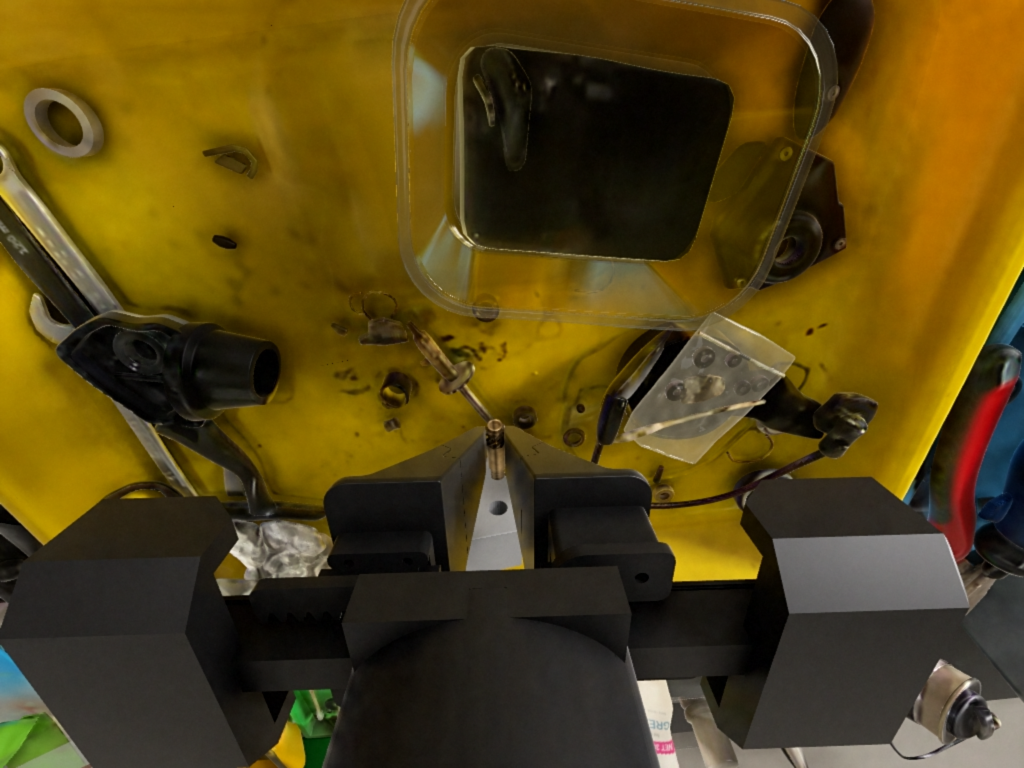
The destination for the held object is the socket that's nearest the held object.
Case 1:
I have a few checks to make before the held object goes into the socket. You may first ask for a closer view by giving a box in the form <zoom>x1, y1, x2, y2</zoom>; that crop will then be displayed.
<zoom>450, 390, 590, 530</zoom>
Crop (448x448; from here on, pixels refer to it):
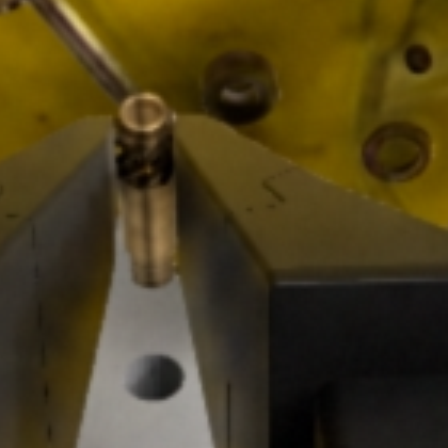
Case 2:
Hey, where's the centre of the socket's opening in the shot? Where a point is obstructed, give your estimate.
(153, 377)
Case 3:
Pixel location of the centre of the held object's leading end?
(152, 268)
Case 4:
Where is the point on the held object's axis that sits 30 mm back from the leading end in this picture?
(144, 127)
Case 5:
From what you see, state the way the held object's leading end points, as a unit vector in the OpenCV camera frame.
[0.01, 0.72, 0.69]
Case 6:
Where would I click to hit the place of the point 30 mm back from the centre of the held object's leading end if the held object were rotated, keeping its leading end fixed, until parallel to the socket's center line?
(149, 94)
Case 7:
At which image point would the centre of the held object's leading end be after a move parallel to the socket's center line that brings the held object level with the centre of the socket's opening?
(153, 334)
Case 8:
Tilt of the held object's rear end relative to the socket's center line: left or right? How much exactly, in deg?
left, 1 degree
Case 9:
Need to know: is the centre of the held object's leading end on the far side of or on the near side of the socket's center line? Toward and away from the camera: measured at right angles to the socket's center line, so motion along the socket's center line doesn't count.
far side
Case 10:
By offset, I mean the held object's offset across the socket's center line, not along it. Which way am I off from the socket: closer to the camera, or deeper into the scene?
Deeper into the scene.
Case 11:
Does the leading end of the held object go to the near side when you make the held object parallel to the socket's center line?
yes
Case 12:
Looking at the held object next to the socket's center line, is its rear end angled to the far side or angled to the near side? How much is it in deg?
near side, 12 degrees
